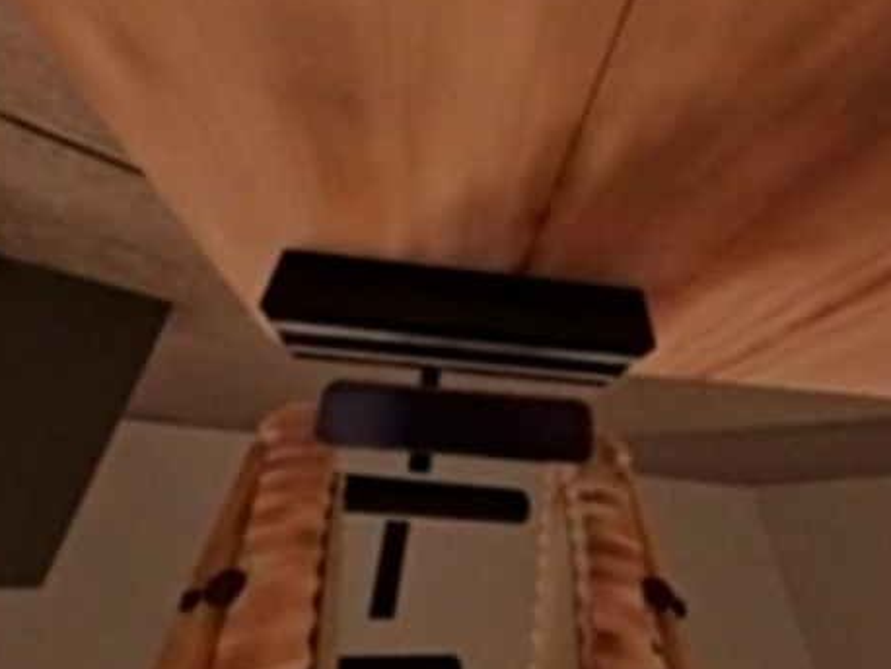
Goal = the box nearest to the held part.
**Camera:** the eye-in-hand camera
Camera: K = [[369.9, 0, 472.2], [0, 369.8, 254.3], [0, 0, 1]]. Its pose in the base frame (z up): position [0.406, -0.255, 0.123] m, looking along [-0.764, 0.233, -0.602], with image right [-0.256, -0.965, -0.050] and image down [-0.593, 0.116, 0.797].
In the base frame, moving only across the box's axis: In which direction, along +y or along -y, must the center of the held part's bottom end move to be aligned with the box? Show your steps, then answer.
Move right ≈ 0.1 mm, along [-0.31, -0.95, 0.00]
Move to the far side ≈ 30.5 mm, along [-0.95, 0.31, 0.00]
y: 0.1 × -0.95 + 30.5 × 0.31 = 9.4 mm
Answer: +y
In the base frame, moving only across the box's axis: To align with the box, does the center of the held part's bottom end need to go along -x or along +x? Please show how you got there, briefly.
Move right ≈ 0.1 mm, along [-0.31, -0.95, 0.00]
Move to the far side ≈ 30.5 mm, along [-0.95, 0.31, 0.00]
x: 0.1 × -0.31 + 30.5 × -0.95 = -29.0 mm
Answer: -x
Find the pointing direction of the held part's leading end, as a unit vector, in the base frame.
[0.25, -0.09, -0.96]
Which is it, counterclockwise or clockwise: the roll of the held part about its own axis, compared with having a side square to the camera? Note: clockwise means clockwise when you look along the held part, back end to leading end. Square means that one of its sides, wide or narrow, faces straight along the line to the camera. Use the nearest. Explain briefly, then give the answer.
Across its leading end, its midline runs from [346, 381] to [560, 398]
Square to the camera, that would run from [348, 381] to [563, 398]
So it's rolled about 5° clockwise
Answer: Clockwise
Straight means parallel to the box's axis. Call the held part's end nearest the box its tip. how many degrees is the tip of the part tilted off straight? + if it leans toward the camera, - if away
+15°
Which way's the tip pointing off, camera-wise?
Toward the camera.
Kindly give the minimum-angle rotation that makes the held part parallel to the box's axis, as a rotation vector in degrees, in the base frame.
[5, 15, 0]
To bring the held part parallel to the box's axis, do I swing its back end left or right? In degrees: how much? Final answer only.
1° right
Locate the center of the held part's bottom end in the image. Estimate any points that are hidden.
[456, 390]
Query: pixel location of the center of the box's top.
[459, 354]
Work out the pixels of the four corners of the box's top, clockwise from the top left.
[256, 307], [658, 349], [605, 388], [292, 359]
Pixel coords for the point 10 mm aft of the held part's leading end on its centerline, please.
[453, 420]
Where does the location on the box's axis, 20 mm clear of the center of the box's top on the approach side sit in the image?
[455, 399]
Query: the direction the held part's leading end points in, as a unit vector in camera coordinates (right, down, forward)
[0.07, -0.93, 0.37]
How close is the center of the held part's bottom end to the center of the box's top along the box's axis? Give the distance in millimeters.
25.5 mm
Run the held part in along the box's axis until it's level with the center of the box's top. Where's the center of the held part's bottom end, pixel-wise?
[460, 325]
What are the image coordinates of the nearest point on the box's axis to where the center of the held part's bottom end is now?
[454, 412]
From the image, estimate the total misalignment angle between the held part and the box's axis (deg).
15
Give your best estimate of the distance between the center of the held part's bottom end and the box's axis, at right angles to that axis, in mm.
30.5
